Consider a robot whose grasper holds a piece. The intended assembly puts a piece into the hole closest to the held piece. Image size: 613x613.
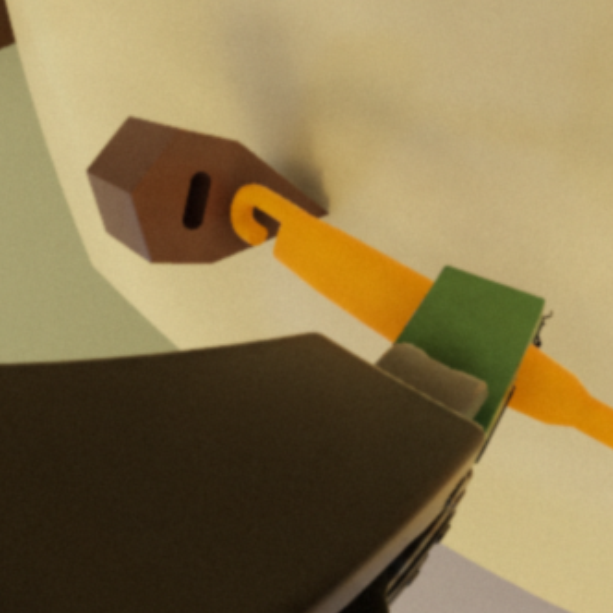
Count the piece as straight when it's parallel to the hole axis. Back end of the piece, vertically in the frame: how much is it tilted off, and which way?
8°, down
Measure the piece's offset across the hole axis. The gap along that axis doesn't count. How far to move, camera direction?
12 mm toward the camera.
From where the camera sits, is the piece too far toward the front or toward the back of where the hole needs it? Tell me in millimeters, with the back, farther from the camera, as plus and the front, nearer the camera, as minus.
+12 mm
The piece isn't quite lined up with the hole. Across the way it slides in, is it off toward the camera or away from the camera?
away
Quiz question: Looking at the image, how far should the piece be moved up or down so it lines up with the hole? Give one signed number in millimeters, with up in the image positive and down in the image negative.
-4 mm
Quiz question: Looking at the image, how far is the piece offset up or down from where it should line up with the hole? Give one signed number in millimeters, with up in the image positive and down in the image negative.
+4 mm
